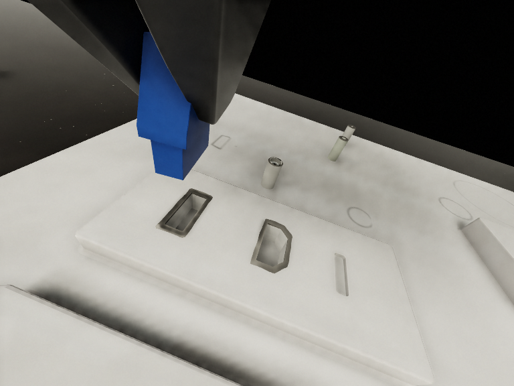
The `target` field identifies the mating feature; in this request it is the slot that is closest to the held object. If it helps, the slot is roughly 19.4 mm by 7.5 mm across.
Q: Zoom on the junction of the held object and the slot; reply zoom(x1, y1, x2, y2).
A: zoom(40, 90, 290, 340)
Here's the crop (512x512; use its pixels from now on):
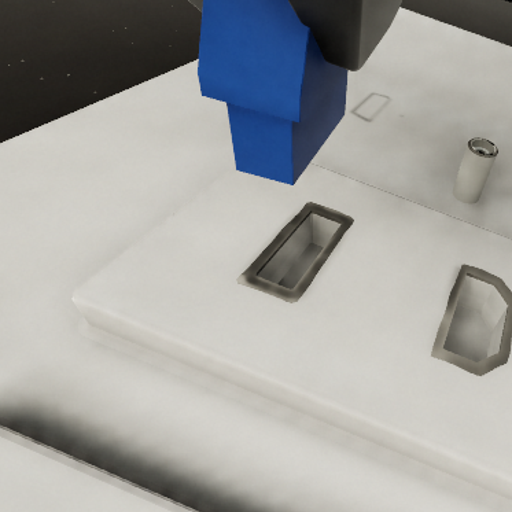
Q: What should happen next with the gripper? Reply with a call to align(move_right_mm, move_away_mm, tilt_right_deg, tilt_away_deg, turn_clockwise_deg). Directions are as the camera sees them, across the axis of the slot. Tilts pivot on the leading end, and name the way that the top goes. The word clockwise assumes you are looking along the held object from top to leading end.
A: align(0.6, 6.7, 0, -1, 8)
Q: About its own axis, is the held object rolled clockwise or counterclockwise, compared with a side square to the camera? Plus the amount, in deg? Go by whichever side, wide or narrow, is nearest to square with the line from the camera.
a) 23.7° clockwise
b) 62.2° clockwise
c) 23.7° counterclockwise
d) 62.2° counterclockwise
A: a
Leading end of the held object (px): (297, 138)
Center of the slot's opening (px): (302, 246)
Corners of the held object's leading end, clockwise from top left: (301, 102), (345, 114), (293, 185), (235, 170)
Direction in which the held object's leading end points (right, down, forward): [-0.23, 0.72, 0.65]
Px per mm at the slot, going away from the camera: 3.9
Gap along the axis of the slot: 29.8 mm
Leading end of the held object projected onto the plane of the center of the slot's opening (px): (299, 274)
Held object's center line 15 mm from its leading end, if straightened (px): (296, 23)
